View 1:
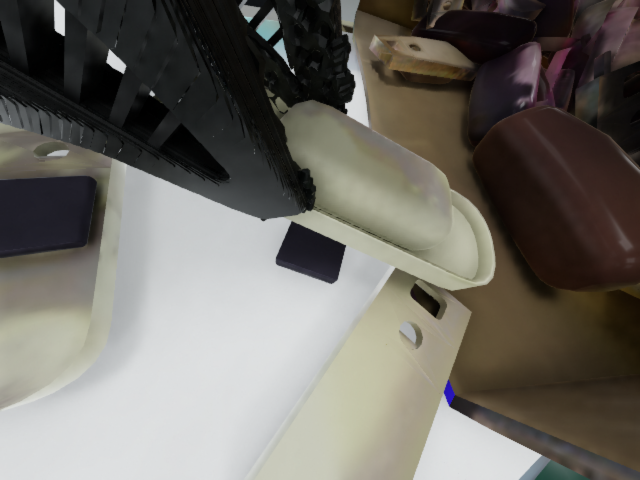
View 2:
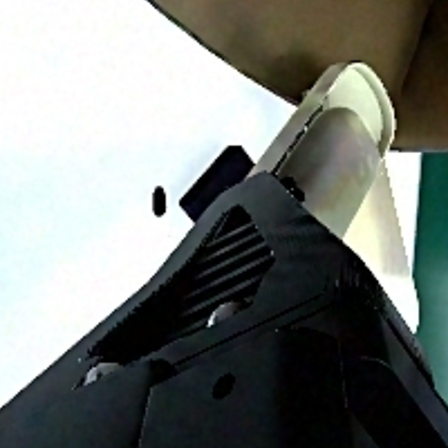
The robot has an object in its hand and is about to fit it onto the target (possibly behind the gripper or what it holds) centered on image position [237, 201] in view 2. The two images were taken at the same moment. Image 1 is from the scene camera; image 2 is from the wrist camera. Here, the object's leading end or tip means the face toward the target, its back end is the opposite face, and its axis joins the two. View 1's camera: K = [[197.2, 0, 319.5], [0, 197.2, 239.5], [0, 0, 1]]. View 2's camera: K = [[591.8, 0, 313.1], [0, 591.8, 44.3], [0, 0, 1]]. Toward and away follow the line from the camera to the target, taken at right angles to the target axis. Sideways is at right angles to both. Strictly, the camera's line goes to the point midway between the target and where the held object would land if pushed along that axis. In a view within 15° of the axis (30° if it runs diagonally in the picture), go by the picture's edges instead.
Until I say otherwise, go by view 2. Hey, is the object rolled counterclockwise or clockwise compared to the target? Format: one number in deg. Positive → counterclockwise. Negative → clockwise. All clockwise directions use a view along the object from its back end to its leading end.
-1
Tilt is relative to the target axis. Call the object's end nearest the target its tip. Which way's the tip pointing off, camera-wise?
Toward the camera.
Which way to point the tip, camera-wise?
Away from the camera.
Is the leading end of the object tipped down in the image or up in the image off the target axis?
Down
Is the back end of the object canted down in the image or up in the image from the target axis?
Up
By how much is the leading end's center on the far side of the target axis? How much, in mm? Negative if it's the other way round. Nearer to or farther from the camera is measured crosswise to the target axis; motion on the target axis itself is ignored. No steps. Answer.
-5
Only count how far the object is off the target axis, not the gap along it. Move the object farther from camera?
Yes
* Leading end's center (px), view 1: [332, 187]
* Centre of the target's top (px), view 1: [315, 243]
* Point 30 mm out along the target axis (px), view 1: [336, 201]
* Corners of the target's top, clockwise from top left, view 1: [295, 209], [351, 230], [338, 281], [274, 259]
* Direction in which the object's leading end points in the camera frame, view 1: [-0.32, 0.39, 0.86]
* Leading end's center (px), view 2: [286, 206]
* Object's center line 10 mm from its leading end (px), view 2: [312, 207]
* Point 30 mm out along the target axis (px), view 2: [299, 211]
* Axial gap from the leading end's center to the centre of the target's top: 30 mm
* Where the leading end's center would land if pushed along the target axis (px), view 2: [225, 197]
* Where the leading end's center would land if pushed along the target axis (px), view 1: [313, 232]
